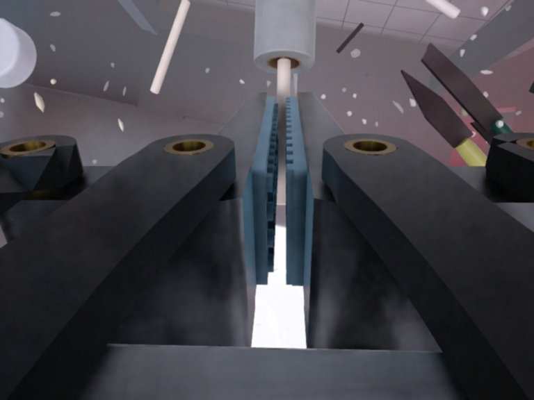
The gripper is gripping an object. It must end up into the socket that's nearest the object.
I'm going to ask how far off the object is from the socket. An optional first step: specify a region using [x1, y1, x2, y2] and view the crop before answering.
[230, 20, 380, 170]
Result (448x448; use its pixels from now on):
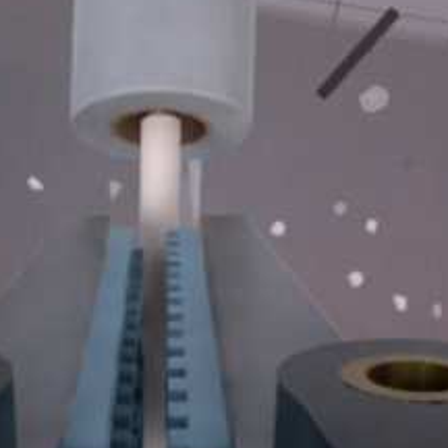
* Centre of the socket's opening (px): x=160, y=129
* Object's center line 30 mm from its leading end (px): x=155, y=401
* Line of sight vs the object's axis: 69°
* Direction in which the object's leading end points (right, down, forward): [0.02, -1.00, -0.01]

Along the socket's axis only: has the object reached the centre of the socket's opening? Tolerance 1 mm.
Yes
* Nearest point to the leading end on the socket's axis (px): x=160, y=130
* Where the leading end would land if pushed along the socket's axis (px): x=161, y=116

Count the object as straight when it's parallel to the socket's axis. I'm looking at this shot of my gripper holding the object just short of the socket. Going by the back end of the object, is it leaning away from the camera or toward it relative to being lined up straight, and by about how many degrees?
Away from the camera, 2°

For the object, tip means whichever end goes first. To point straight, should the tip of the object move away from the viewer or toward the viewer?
away

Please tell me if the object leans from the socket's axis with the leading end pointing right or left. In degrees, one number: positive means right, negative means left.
-1

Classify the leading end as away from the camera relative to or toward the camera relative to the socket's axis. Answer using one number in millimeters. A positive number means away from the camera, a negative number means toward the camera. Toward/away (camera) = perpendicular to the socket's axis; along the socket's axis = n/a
-3.5

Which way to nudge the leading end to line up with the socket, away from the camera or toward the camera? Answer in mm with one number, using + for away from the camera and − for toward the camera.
3.5
